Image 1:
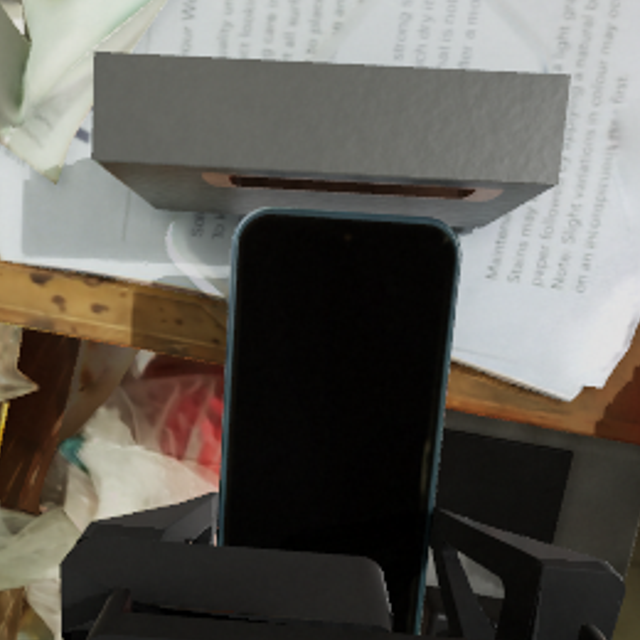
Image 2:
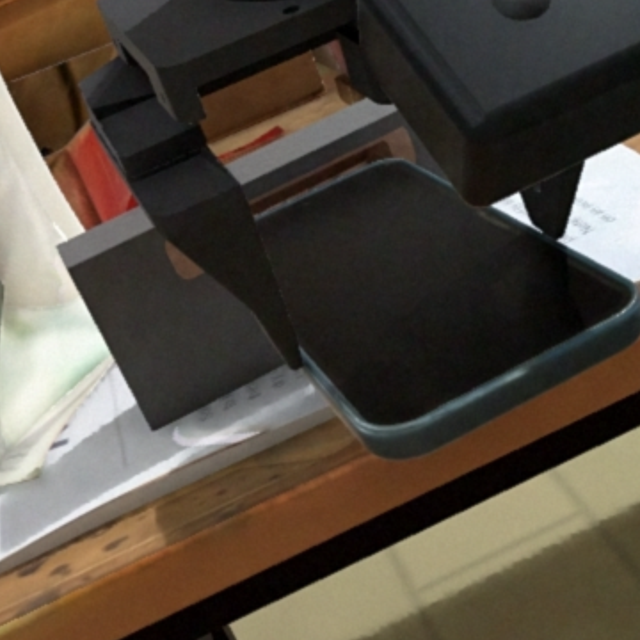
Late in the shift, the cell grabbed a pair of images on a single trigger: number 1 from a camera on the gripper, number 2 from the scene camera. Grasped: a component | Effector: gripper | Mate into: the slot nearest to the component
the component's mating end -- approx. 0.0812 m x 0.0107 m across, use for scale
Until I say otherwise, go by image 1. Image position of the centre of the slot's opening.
[349, 187]
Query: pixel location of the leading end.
[348, 212]
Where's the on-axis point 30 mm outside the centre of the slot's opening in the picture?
[343, 274]
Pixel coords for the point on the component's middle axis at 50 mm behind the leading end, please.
[337, 353]
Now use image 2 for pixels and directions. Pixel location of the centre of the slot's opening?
[295, 203]
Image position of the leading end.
[302, 207]
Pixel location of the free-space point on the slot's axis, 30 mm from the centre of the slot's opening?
[320, 220]
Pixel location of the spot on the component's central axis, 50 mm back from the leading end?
[350, 244]
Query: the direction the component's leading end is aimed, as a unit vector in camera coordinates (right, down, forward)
[-0.37, -0.32, 0.87]
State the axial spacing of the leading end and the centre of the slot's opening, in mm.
8.6 mm
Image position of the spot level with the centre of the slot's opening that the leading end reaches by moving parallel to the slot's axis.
[295, 202]
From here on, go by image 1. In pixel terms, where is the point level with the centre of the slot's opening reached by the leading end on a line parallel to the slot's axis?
[350, 187]
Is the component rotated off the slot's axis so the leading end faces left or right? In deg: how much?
0°
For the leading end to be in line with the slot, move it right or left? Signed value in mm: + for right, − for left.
-0.1
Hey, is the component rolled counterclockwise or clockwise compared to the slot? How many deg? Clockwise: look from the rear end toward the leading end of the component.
clockwise, 1°
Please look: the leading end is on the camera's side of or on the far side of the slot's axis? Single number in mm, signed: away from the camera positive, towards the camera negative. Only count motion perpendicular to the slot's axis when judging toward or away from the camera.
-0.2
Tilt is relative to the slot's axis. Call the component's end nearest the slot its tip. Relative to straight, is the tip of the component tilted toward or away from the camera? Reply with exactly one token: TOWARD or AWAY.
TOWARD
